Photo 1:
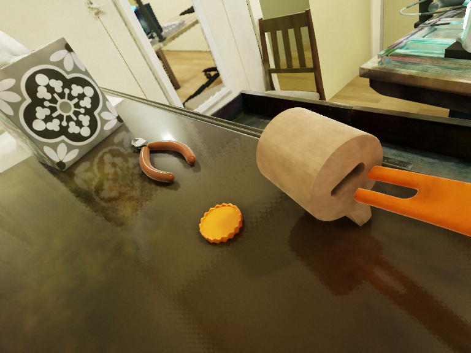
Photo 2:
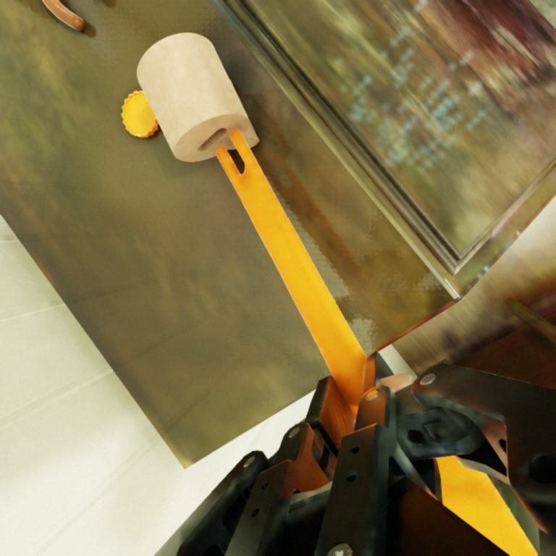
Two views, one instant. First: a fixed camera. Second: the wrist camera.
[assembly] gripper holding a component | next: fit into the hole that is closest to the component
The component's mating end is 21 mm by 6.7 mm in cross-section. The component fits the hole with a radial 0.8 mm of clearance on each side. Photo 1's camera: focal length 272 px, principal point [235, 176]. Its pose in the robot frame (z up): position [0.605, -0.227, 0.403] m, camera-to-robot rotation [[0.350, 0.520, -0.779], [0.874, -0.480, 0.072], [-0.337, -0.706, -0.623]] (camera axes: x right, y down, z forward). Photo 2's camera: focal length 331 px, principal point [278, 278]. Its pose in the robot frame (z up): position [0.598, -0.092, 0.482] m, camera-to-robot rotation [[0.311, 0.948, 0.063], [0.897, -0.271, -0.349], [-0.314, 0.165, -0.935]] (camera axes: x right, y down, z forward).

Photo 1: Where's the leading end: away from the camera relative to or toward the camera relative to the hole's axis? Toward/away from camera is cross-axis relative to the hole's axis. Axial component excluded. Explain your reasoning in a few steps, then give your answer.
Photo 1: leading end at [364, 182], hole at [348, 180]
Photo 2: leading end at [226, 141], hole at [212, 139]
Let g be the gap along the axis, d the offset away from photo 1's camera, and s the offset downward in photo 1
s ≈ -2.9 mm
In photo 1 it looks 6.6 mm out along the axis: 0.86 g + 0.52 d + 0.01 s = 6.6
In photo 2 it looks 7.3 mm across the axis (right is positive): 0.82 d - 0.58 s = 7.3
Solving: g = 3.6 mm, d = 6.9 mm
Answer: Away

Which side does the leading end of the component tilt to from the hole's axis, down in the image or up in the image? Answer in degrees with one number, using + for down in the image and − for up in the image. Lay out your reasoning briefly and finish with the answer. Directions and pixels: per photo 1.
Leading end at [364, 182]
30 mm back along its center line: [431, 199]
If it were straight, that would be at [425, 217]
The difference has a component of 18.9 px up in the image
At about 2.61 px/mm, that's 18.9 / 2.61 = 7.2 mm
Its tail end leans asin(7.2 / 30) = 14° that way, so its leading end points down in the image
Answer: 14

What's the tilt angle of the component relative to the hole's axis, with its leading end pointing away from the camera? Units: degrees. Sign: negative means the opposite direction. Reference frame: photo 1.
7

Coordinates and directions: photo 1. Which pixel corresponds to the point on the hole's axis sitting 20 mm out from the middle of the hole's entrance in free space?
[384, 202]

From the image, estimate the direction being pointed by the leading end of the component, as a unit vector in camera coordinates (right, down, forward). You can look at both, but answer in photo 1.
[-0.48, -0.19, 0.86]

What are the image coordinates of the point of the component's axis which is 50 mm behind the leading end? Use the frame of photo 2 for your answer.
[264, 209]

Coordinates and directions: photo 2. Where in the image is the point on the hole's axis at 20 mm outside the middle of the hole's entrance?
[227, 171]

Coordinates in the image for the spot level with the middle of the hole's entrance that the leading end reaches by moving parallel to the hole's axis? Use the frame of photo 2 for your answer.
[224, 135]

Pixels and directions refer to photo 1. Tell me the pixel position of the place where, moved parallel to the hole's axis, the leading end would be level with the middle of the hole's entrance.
[358, 179]
